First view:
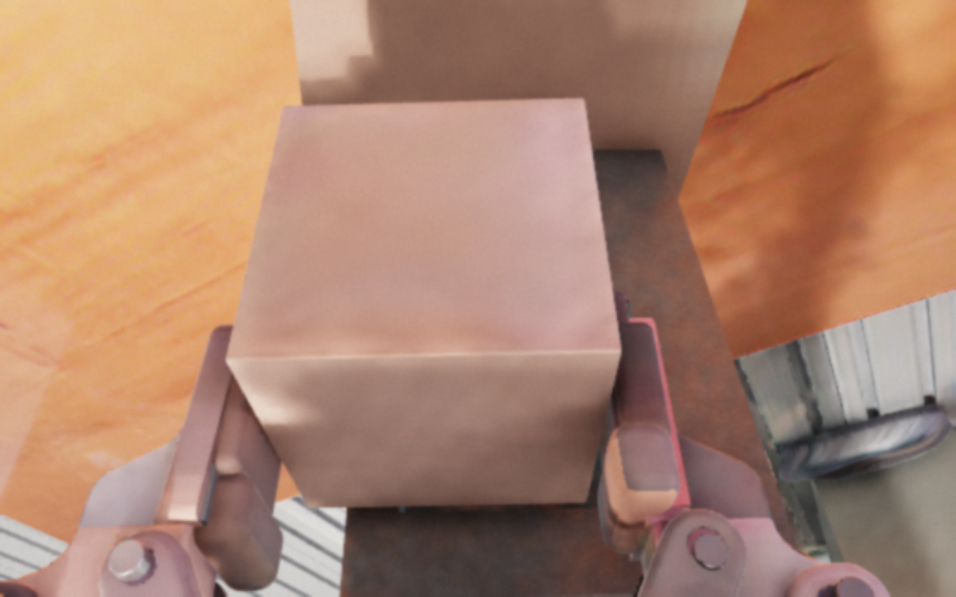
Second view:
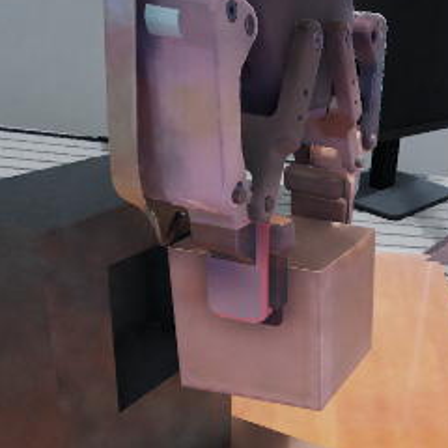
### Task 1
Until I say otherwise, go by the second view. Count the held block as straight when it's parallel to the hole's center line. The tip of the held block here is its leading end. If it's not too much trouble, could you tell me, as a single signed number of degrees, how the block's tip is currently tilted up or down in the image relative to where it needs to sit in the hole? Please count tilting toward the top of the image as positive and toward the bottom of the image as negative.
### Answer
-6.8°

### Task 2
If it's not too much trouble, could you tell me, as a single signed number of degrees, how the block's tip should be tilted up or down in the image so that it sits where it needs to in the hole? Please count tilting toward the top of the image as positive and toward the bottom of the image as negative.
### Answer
+6.8°

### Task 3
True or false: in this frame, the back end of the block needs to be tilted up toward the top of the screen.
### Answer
False

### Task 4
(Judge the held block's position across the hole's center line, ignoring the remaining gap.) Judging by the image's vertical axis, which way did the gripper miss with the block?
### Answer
Up

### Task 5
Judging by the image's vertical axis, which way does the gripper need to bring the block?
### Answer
Down

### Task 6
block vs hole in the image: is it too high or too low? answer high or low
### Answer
high

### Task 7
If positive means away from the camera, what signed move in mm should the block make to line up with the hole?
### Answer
-15.1 mm

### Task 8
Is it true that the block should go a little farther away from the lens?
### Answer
No

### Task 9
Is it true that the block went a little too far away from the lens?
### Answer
Yes

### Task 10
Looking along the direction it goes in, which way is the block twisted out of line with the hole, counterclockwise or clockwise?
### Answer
It's twisted 1.9° clockwise out of line.

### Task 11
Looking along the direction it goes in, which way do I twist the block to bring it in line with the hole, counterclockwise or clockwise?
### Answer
Twist it 1.9° counterclockwise.
